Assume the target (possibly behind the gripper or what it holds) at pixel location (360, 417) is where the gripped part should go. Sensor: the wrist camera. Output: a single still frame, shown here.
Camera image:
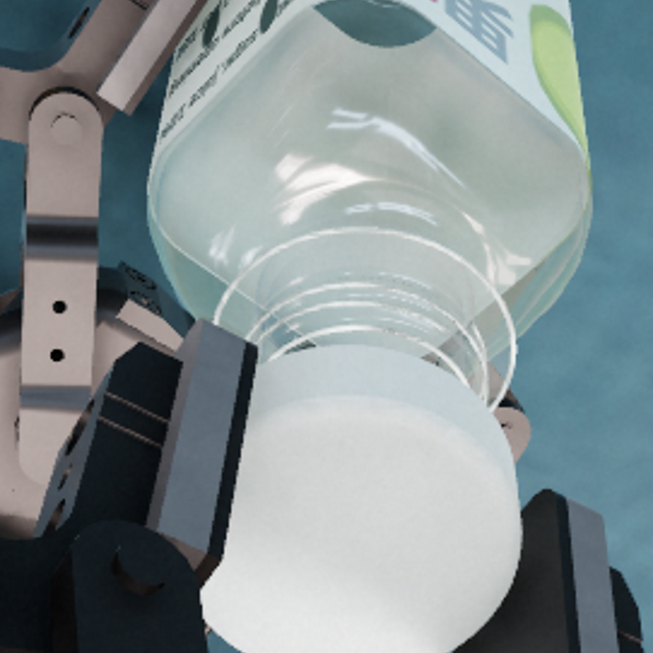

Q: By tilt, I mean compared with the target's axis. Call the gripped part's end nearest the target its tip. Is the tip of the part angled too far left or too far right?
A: Too far left

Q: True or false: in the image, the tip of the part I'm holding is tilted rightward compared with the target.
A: False

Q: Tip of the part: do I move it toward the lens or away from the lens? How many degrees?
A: Toward the lens, 10°

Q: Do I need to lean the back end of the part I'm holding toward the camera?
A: No.

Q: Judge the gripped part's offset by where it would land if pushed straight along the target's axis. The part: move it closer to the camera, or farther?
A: Farther

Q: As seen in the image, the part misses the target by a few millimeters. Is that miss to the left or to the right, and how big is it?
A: To the left, 1.2 mm

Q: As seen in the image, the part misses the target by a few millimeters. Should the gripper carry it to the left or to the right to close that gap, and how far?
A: To the right, 1.2 mm
